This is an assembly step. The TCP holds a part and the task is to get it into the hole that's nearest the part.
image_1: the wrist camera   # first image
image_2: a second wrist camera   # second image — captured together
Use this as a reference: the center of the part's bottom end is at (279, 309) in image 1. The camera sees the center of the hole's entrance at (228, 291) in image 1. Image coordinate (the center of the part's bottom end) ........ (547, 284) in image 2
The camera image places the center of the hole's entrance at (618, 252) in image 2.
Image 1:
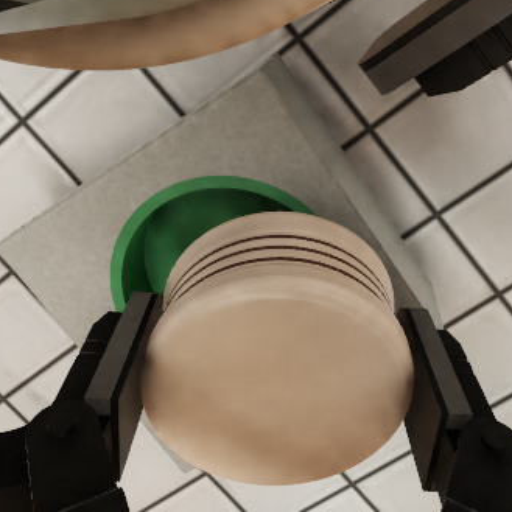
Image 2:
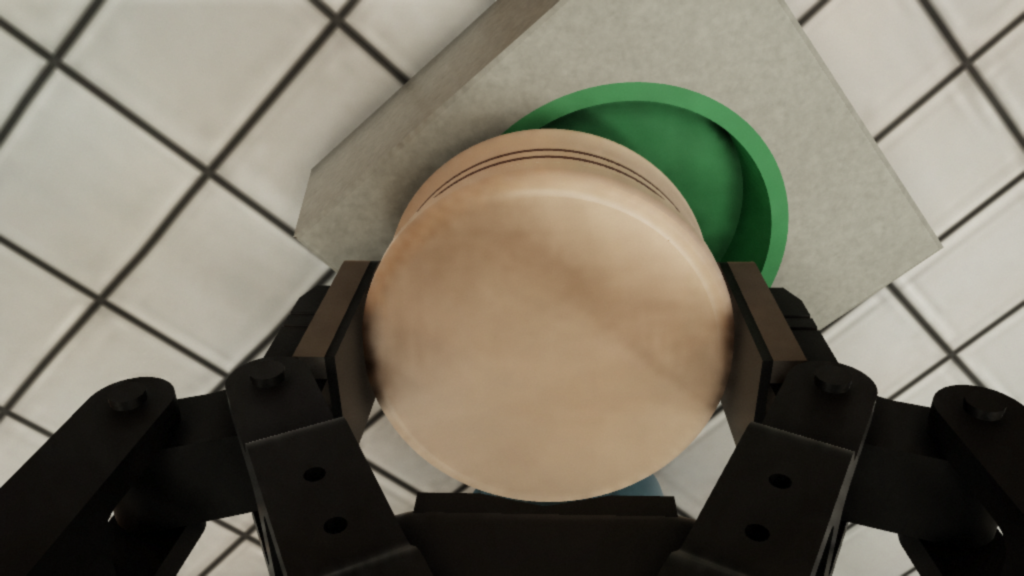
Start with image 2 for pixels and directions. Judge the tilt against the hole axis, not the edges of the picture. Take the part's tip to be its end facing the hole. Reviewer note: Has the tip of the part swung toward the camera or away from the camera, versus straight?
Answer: The tip has swung 9° away from the camera.
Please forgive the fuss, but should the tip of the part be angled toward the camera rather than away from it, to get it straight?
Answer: Yes
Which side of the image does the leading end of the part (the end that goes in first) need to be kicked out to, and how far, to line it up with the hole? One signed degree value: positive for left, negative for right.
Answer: 5°
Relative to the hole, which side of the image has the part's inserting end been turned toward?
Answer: Right
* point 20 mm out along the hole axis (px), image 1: (212, 331)
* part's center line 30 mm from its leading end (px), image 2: (546, 356)
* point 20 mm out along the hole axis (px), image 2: (639, 302)
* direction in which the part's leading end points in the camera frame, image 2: [0.04, -0.41, 0.91]
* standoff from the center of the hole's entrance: 8.3 mm
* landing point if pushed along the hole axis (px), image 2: (541, 264)
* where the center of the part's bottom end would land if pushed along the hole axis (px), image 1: (283, 293)
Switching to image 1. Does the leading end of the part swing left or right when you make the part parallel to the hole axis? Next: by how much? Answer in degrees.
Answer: right, 9 degrees
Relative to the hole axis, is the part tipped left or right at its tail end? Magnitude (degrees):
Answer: right, 9 degrees
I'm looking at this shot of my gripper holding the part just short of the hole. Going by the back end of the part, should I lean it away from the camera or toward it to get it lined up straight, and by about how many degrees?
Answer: Toward the camera, 6°
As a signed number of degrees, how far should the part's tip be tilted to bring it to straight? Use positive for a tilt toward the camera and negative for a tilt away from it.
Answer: -6°
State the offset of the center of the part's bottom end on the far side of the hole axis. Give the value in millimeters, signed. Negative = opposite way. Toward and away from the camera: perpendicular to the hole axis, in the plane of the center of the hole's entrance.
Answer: -5.1
